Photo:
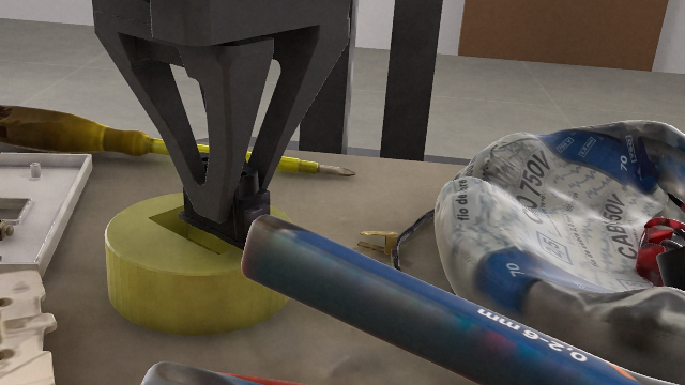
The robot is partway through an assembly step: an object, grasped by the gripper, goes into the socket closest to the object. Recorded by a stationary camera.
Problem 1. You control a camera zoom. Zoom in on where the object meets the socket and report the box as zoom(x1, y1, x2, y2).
zoom(80, 65, 400, 385)
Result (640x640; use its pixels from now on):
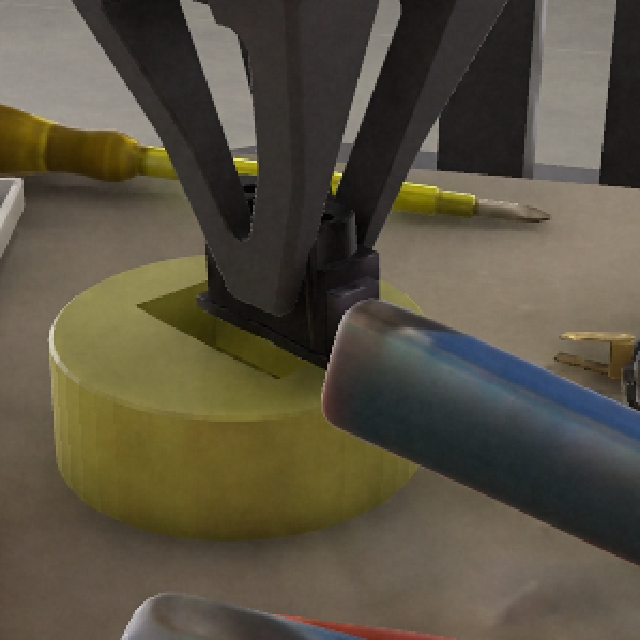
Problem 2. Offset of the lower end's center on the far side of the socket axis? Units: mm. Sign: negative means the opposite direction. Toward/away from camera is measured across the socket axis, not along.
-10
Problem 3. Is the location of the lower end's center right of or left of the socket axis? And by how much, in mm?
11 mm right
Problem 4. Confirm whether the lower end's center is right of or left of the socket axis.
right
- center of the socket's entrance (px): (243, 325)
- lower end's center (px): (298, 325)
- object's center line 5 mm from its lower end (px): (298, 302)
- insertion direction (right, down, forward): [-0.07, 0.92, 0.39]
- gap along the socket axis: 5 mm
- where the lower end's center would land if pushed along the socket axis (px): (298, 347)
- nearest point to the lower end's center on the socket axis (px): (243, 303)
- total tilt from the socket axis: 1 deg
